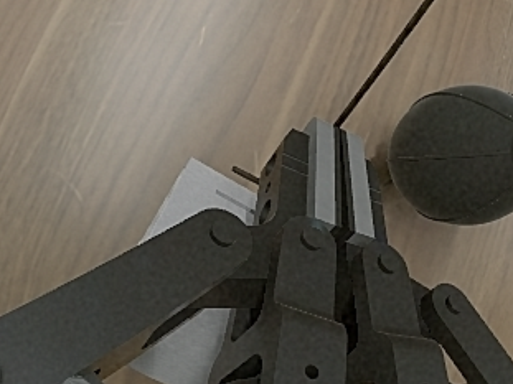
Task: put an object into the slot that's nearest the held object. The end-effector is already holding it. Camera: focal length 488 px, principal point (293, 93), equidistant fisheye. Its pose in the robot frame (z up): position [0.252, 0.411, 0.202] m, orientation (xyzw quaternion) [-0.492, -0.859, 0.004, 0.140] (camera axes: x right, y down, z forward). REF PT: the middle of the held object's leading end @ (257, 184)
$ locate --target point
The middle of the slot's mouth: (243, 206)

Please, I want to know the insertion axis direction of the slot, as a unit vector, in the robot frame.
[0.84, 0.00, -0.54]
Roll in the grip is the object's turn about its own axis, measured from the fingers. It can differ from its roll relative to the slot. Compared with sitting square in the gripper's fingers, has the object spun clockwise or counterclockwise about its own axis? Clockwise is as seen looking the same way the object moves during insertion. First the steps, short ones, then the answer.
Across its leading end, its midline runs from (230, 171) to (283, 197)
Square in the fingers, that would run from (229, 173) to (284, 194)
So it's rolled about 6° clockwise
Answer: Clockwise
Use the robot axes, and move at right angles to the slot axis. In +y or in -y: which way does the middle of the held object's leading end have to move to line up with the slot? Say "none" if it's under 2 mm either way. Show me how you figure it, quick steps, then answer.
Move right ≈ 0.4 mm, along [0.10, 0.98, 0.16]
Move away from the camera ≈ -2.4 mm, along [-0.53, 0.19, -0.83]
y: 0.4 × 0.98 + -2.4 × 0.19 = -0.1 mm
Answer: none
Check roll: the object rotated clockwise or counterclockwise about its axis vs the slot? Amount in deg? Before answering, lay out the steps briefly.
Across its leading end, its midline runs from (230, 171) to (283, 197)
Matched to the slot, that would run from (230, 170) to (283, 197)
So it's rolled about 2° counterclockwise
Answer: Counterclockwise, 2 degrees
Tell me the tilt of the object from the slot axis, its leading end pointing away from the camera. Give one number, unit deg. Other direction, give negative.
14
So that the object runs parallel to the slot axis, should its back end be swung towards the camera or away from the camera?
Away
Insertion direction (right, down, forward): [-0.53, 0.79, 0.31]
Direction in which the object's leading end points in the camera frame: [-0.47, 0.71, 0.52]
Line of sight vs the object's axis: 47 degrees
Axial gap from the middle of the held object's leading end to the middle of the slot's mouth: 8.0 mm
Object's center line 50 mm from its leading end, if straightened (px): (350, 50)
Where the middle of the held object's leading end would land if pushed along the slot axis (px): (244, 202)
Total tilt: 14 degrees
